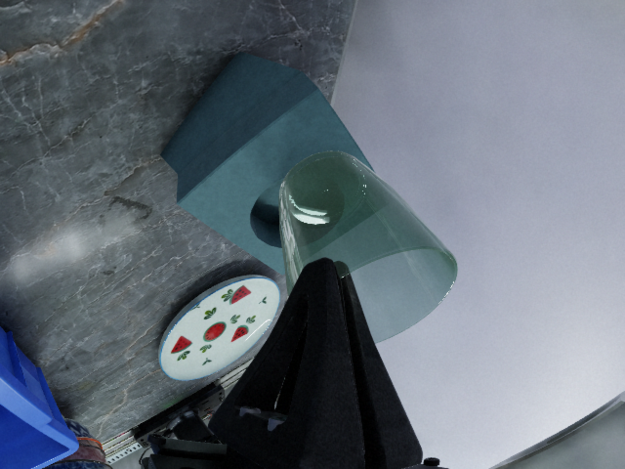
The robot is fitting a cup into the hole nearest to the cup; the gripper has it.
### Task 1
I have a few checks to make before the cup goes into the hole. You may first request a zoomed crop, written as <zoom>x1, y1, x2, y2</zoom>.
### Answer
<zoom>70, 0, 450, 380</zoom>
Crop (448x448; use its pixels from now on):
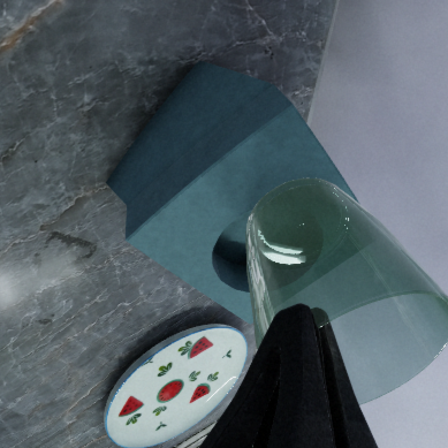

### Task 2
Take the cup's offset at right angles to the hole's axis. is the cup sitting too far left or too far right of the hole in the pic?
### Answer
too far right

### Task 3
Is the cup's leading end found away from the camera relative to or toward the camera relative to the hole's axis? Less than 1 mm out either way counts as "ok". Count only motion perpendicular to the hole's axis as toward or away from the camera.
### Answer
toward

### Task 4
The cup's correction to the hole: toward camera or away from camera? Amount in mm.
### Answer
Away from camera, 21.2 mm.

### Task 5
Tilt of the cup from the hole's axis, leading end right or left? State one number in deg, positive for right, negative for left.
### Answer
1

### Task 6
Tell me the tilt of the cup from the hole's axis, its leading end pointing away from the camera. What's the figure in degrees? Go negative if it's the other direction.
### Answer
1
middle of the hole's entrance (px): [269, 252]
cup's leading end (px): [298, 223]
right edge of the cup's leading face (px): [347, 202]
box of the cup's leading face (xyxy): [245, 176, 348, 263]
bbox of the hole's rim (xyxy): [212, 204, 323, 292]
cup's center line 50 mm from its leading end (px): [330, 288]
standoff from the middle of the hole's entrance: 10.8 mm
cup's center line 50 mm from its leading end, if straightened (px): [332, 288]
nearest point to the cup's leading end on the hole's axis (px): [274, 264]
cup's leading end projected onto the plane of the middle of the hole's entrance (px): [292, 212]
